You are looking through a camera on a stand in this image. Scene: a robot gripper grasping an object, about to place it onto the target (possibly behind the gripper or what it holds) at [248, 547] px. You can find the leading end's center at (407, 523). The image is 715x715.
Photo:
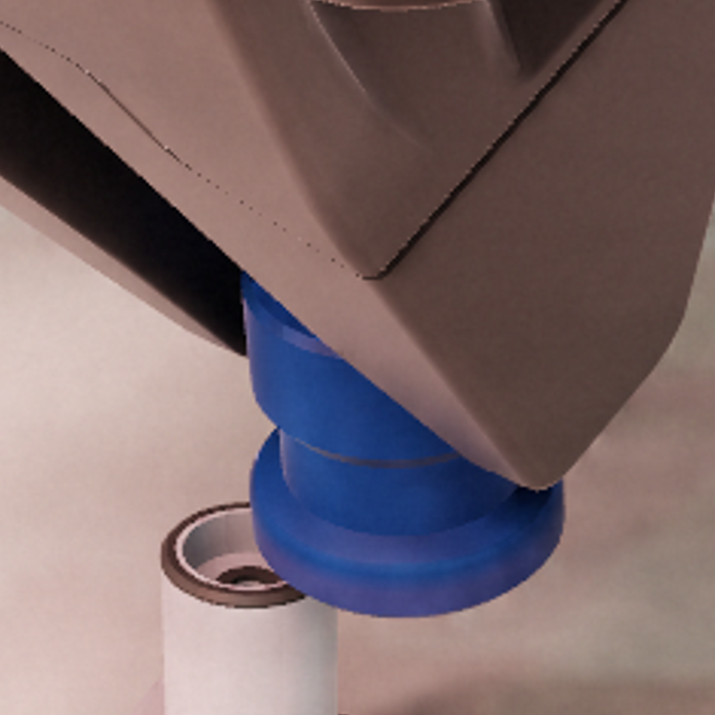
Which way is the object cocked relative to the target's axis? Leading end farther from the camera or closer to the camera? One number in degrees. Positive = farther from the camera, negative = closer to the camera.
+5.4

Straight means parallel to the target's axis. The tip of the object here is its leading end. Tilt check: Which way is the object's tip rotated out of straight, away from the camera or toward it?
The tip is rotated 5.4° away from the camera.

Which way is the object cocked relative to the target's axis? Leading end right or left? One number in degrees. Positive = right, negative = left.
+3.6

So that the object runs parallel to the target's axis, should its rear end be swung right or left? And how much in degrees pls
3.6 degrees right
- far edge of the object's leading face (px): (404, 429)
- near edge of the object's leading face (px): (411, 624)
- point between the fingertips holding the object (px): (408, 351)
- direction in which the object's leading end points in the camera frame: [0.15, 0.83, 0.54]
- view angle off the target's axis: 55.8 degrees
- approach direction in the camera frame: [0.08, 0.88, 0.47]
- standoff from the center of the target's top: 1.5 mm
